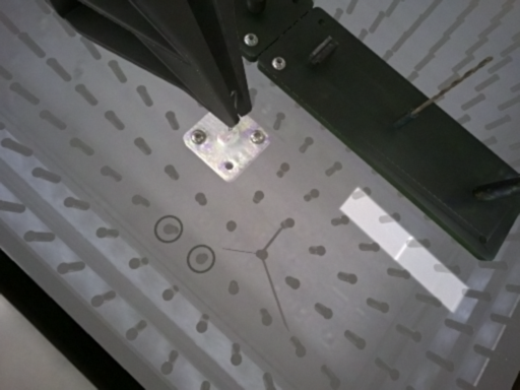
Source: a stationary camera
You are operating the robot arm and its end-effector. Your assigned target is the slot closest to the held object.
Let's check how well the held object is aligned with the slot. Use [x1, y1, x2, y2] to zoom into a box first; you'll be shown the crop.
[180, 80, 290, 190]
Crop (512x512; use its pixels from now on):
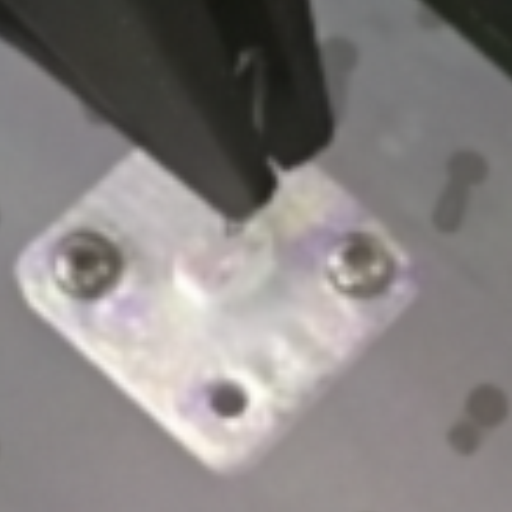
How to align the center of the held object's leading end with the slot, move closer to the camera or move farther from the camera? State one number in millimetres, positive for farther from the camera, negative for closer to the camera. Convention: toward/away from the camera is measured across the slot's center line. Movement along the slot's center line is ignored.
-2.0
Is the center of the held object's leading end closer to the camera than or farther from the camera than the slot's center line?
Farther
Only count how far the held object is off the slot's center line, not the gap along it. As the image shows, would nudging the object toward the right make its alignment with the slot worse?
Yes
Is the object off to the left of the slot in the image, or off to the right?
It's off to the right.
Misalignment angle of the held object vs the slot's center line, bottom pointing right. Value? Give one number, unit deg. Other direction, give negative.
0
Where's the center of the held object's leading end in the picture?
[244, 225]
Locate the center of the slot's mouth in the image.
[223, 246]
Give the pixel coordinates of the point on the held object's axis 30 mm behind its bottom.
[245, 84]
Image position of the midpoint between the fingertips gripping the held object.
[288, 176]
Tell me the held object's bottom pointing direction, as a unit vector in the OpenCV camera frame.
[-0.11, 0.19, 0.98]
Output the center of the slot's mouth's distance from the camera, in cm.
14.6 cm
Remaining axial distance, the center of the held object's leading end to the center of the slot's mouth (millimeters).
1.9 mm
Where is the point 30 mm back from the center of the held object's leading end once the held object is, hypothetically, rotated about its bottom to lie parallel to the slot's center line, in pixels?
[247, 81]
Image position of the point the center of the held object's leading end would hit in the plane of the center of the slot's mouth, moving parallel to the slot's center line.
[243, 232]
